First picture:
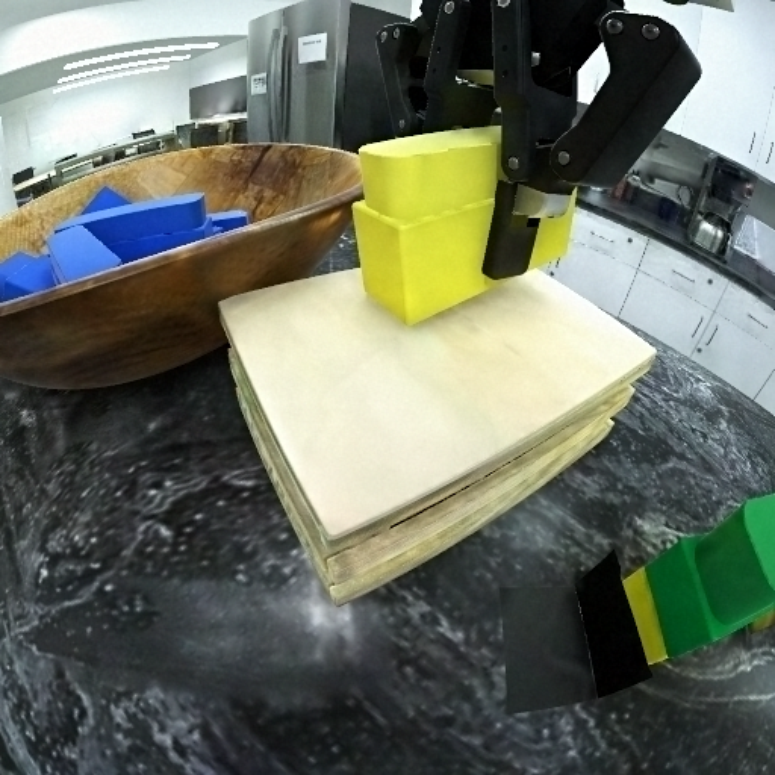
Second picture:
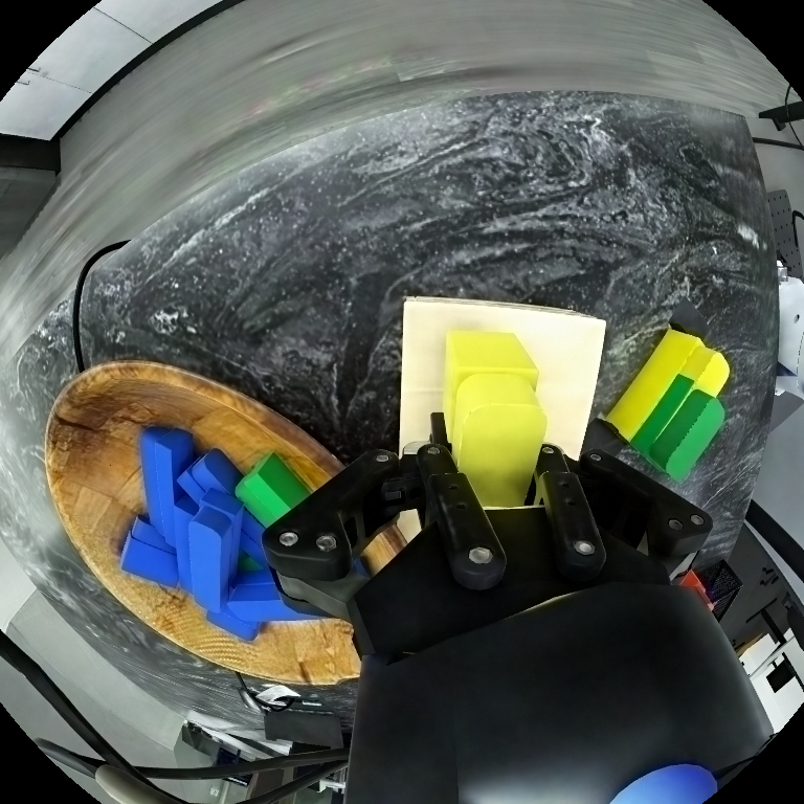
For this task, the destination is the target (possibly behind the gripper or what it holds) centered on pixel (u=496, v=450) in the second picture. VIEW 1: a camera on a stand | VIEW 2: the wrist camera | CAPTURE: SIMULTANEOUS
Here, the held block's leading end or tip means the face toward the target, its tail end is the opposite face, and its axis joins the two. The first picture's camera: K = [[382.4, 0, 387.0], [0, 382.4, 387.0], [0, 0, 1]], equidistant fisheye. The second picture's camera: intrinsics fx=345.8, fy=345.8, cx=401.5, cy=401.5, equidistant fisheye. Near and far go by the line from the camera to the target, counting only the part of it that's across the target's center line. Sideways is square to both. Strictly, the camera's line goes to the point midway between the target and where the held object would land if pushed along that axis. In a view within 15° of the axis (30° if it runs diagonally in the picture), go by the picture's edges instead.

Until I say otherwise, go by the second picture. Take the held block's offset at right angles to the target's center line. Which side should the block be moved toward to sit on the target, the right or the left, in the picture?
right
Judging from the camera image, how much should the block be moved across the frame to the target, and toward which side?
6 mm toward the right
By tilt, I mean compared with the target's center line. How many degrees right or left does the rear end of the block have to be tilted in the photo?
5° right.
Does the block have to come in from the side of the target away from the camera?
No
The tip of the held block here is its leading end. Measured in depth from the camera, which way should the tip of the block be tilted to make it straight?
Away from the camera
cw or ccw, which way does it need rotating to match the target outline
cw
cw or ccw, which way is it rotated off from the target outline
ccw
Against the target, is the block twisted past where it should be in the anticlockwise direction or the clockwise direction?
anticlockwise
